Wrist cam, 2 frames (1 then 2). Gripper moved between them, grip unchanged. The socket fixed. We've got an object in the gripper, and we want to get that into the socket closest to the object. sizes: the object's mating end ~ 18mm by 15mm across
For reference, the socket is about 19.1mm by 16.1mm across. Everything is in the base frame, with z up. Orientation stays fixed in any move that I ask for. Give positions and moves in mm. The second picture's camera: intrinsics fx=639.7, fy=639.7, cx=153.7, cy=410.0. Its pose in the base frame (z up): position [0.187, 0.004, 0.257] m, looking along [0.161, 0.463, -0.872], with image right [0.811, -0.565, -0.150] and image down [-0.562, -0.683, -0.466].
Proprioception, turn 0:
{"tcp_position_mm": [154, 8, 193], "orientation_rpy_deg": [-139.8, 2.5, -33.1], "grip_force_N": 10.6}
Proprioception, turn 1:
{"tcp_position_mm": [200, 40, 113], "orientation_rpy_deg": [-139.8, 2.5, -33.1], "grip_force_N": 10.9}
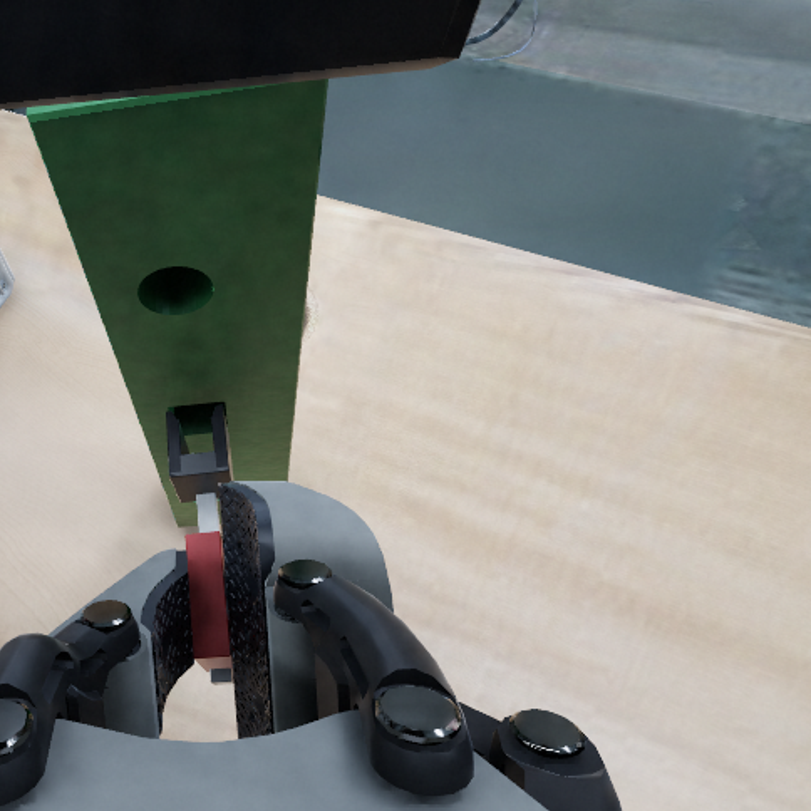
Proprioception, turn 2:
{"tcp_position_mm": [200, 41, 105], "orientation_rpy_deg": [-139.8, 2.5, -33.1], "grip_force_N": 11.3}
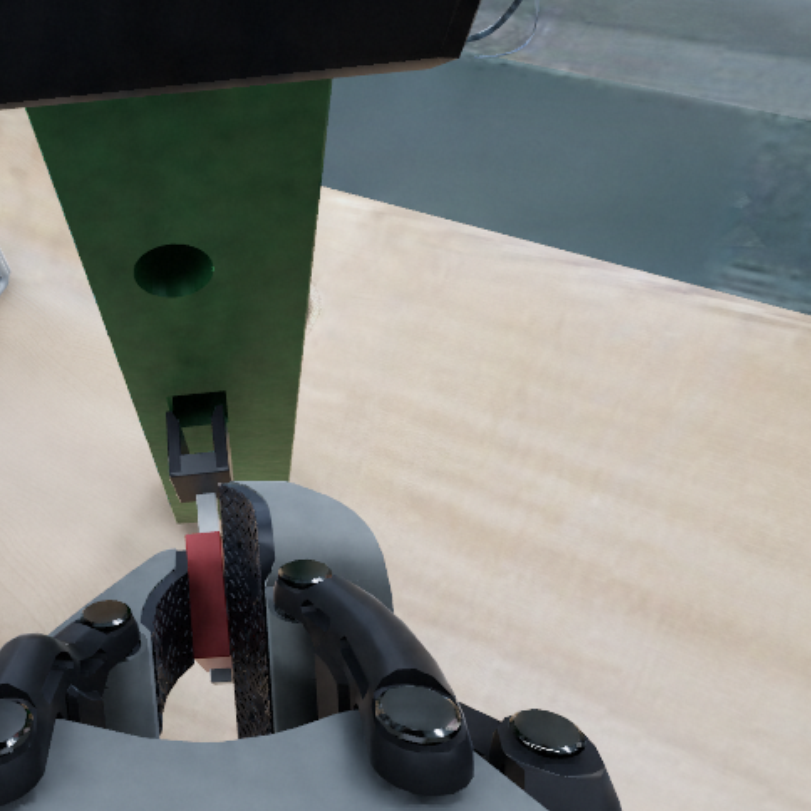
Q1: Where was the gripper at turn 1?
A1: [200, 40, 113]

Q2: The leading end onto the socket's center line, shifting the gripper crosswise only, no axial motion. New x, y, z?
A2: [200, 41, 101]

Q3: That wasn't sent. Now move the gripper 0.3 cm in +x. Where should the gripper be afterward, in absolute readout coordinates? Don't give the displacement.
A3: [203, 41, 105]
